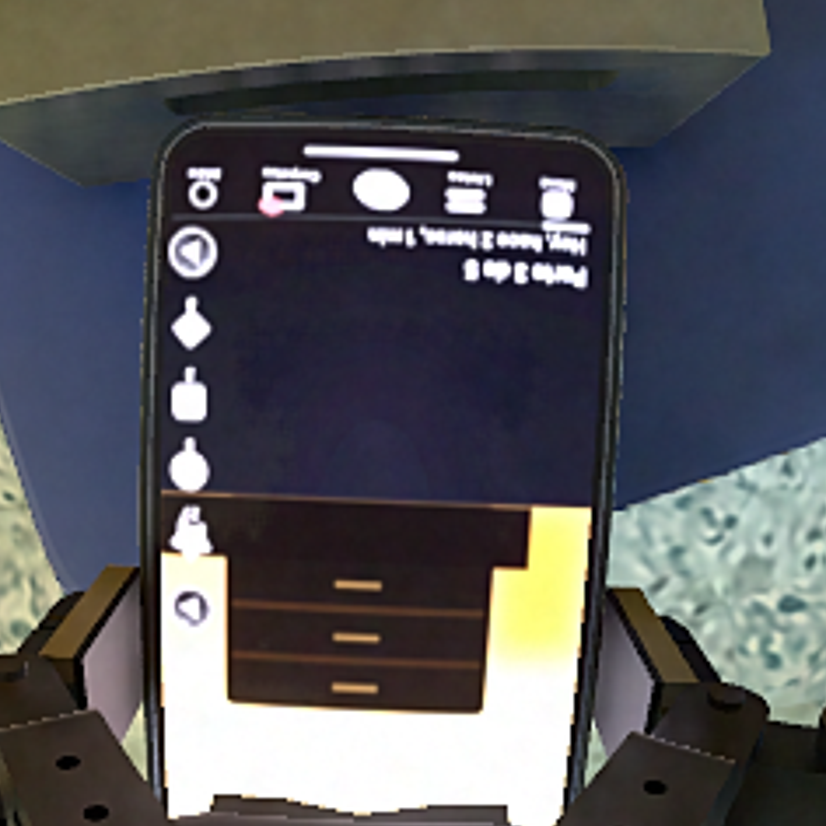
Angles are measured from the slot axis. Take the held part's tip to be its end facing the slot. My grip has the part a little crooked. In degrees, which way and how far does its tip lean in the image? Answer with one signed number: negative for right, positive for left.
-7°
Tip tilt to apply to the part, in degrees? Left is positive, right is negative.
+7°
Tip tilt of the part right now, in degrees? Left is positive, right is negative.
-7°
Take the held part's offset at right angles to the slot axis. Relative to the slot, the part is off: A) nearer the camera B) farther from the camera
A
